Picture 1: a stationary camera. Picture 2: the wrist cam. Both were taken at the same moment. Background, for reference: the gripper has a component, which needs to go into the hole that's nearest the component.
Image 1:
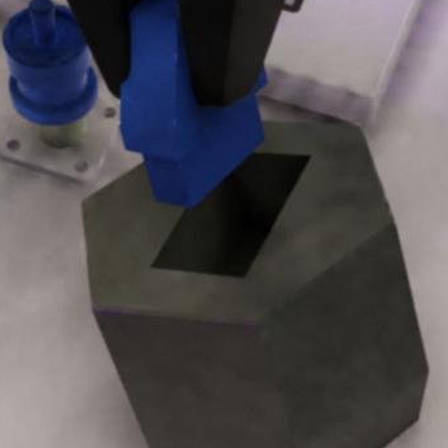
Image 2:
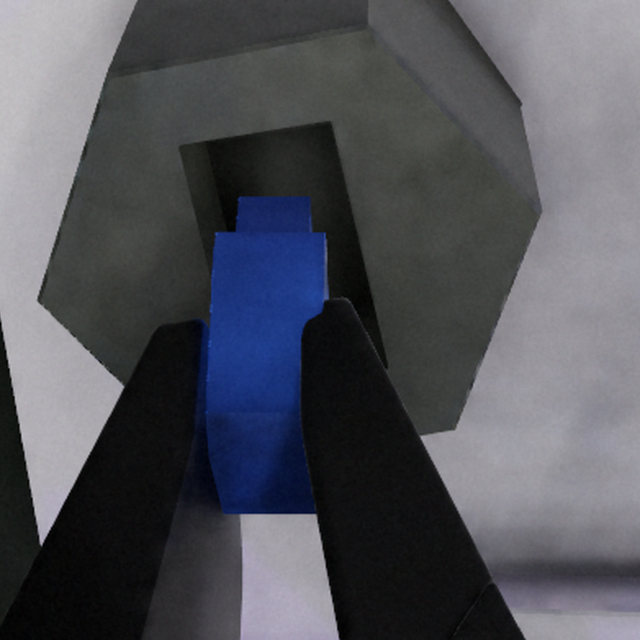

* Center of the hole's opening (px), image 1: [231, 210]
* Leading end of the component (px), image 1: [211, 169]
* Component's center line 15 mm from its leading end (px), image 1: [188, 75]
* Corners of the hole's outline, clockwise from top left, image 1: [220, 150], [311, 155], [245, 277], [147, 269]
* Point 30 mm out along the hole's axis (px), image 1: [176, 35]
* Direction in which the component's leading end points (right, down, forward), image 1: [0.14, 0.80, 0.58]
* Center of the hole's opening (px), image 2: [285, 259]
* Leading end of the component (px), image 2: [279, 284]
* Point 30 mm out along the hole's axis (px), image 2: [267, 418]
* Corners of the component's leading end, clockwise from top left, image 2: [238, 196], [311, 195], [318, 369], [248, 370]
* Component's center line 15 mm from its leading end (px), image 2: [272, 379]
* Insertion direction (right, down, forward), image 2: [0.05, -0.30, 0.95]
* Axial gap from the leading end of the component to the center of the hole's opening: 8.8 mm
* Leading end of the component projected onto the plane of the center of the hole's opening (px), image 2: [283, 244]
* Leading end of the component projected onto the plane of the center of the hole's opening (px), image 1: [226, 217]
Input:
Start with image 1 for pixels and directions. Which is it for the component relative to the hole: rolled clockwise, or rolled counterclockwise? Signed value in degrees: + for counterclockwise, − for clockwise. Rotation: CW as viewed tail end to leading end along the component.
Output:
-10
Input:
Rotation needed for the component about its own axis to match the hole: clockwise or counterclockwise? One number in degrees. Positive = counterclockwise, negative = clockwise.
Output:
+10
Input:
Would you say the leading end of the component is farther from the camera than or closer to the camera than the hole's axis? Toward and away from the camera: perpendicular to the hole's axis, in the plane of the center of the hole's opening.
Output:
Closer
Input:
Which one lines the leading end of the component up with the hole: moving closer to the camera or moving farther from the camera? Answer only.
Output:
Farther
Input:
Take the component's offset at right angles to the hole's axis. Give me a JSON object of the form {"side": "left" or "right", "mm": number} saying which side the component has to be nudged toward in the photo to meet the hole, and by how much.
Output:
{"side": "right", "mm": 1.0}
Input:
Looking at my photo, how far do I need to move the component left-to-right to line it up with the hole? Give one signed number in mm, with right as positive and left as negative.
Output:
+1.0 mm
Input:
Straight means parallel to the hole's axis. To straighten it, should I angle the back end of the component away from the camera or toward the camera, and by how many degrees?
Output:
Toward the camera, 5 degrees
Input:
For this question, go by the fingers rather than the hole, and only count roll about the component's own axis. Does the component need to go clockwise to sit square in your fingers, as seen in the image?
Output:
No
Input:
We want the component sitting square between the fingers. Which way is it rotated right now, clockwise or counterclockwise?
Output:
Right now it's rotated clockwise, by 9°.
